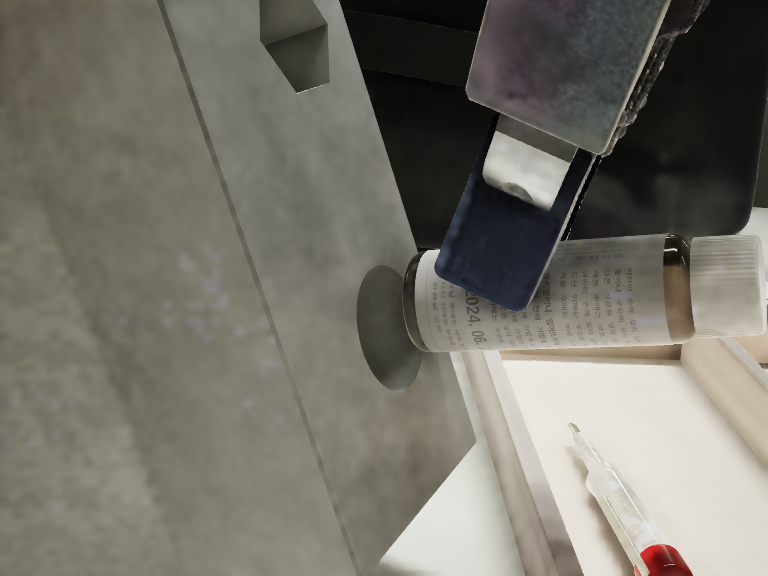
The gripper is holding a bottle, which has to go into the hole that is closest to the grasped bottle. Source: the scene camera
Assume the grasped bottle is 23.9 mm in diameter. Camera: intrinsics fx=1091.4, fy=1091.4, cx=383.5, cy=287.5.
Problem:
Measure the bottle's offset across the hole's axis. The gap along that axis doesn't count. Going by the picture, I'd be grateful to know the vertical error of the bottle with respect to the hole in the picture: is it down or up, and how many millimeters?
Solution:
Up, 5 mm
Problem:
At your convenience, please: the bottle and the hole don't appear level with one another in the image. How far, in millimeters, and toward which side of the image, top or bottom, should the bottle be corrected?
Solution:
Toward the bottom, 5 mm
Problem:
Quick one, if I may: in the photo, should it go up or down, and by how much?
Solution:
Down, 5 mm
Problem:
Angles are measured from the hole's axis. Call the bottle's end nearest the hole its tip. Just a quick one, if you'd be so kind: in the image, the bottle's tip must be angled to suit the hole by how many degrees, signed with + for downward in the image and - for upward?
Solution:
+7°
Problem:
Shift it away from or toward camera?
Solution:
Toward
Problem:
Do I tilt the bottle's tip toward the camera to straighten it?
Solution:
No.
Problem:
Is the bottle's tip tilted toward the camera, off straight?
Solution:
Yes.
